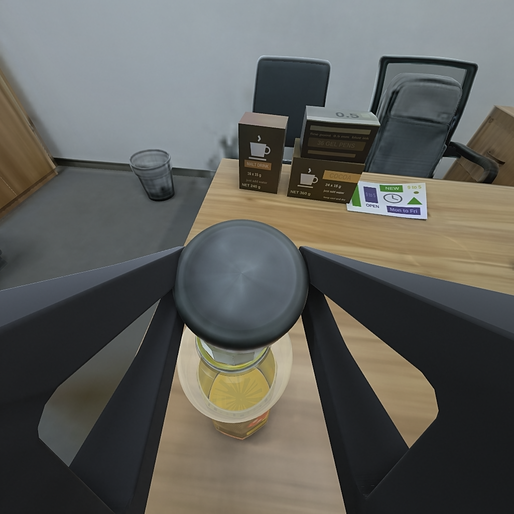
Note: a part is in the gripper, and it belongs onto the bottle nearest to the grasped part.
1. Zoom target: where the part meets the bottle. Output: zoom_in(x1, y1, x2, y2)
zoom_in(110, 180, 330, 400)
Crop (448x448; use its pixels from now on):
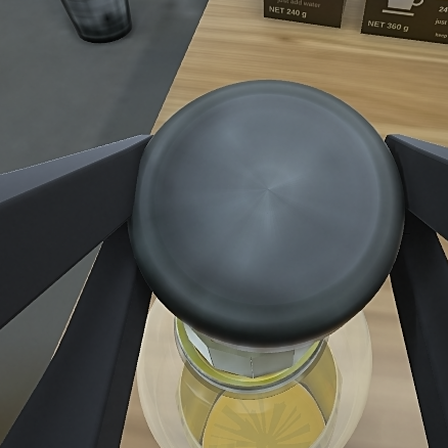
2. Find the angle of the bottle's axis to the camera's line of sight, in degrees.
26
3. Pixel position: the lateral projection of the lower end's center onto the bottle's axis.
(249, 206)
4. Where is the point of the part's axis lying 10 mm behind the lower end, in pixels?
(268, 207)
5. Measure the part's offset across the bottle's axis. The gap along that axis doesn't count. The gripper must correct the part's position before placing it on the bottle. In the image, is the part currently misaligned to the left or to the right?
To the right
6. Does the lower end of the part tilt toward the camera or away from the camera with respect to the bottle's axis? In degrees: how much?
16° away
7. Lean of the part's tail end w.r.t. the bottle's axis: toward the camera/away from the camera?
Toward
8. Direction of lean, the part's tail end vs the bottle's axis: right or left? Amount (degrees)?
1° left
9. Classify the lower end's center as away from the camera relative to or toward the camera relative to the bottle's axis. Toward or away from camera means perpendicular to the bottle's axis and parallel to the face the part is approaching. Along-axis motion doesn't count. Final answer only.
Toward
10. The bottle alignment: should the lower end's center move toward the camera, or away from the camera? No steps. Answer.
Away
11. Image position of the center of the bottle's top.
(254, 277)
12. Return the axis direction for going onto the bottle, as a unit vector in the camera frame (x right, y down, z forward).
[-0.04, 0.65, 0.76]
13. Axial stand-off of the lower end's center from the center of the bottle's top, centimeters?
2.88 cm
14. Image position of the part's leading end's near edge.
(276, 352)
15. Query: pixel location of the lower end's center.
(269, 225)
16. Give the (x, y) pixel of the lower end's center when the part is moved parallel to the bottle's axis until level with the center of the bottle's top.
(270, 293)
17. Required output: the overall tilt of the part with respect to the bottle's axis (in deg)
16
